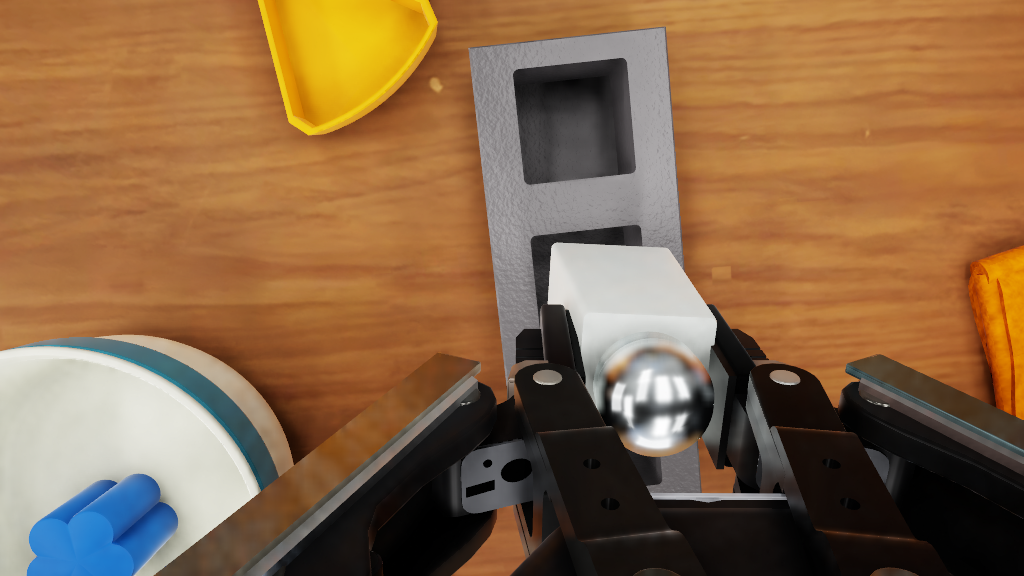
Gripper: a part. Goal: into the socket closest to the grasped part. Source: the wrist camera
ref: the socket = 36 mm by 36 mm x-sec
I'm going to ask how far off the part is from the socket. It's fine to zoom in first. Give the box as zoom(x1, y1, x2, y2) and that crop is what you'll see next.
zoom(480, 200, 770, 490)
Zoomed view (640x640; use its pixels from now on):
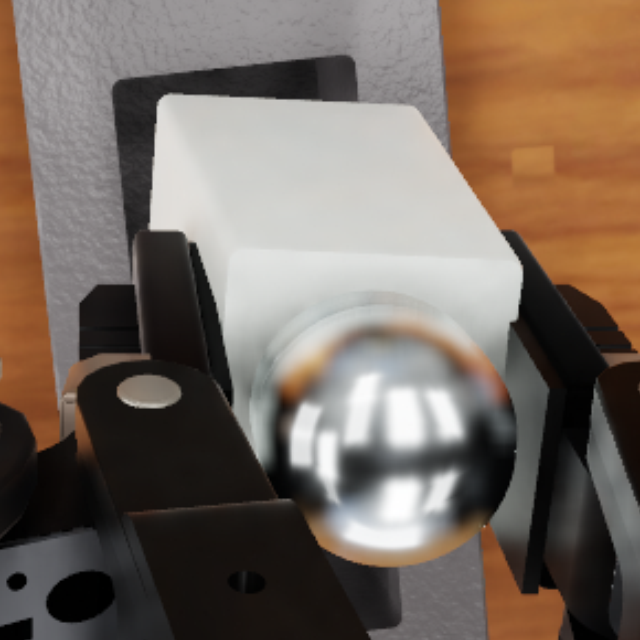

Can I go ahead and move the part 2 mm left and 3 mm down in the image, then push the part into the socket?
Not yet. That move goes the wrong way. Swing the part's rear end 7° up in the image, pivoting on its leading end. Twist it 9° counterclockwise, as seen from its rear end. Shift the part 2 mm left and 3 mm up in the image. Then slide it straight in.

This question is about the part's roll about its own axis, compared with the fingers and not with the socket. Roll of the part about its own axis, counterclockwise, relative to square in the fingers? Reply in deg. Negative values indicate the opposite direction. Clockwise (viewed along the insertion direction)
-3
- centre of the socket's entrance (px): (244, 188)
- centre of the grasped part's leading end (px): (277, 224)
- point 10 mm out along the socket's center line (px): (253, 196)
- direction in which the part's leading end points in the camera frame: [-0.01, -0.26, 0.97]
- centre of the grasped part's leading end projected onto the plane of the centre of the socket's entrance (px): (259, 206)
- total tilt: 8°
